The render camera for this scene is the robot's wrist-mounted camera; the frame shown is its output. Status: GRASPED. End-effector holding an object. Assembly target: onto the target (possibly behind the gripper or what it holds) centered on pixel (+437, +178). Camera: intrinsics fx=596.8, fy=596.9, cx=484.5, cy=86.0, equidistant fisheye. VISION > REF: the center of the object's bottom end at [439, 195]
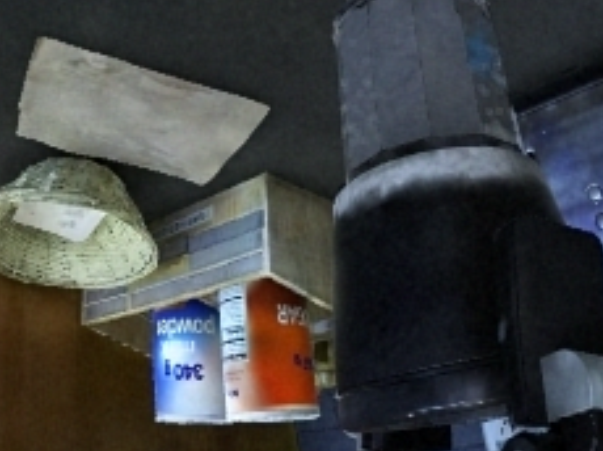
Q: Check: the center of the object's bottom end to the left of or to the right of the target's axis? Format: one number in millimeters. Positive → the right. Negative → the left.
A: -0.2
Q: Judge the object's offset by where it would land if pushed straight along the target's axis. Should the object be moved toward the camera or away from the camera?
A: away from the camera
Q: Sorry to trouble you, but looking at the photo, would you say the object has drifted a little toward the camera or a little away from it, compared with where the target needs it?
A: toward
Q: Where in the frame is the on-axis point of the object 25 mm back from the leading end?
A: [458, 297]
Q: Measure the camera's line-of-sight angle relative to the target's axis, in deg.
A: 66°
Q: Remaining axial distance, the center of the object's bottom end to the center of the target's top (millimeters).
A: 12.0 mm
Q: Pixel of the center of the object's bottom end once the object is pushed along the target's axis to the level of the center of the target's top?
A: [432, 151]
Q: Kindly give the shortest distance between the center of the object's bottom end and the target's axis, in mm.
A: 16.8 mm
